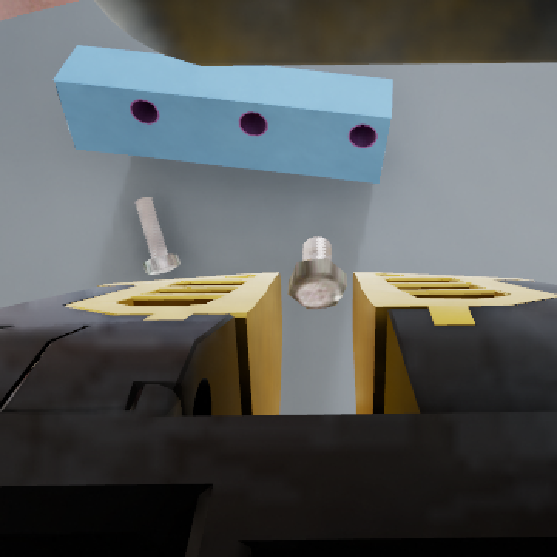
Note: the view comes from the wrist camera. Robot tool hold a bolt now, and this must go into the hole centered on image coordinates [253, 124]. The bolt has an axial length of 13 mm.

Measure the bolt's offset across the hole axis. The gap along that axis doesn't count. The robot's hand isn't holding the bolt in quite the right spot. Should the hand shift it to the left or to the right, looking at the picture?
It should shift it to the left.
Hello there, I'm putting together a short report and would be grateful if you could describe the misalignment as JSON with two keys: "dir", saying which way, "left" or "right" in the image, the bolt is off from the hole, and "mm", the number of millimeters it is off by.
{"dir": "right", "mm": 20}
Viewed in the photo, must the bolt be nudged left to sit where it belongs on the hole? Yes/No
Yes
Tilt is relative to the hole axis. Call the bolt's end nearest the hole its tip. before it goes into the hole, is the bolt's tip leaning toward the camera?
no
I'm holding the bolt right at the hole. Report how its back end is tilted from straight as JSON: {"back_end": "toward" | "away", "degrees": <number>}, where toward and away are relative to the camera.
{"back_end": "toward", "degrees": 6}
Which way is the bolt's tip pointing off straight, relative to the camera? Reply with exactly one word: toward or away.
away
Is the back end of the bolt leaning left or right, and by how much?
Right, 5°
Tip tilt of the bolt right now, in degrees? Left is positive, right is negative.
+5°
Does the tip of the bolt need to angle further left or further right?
Further right
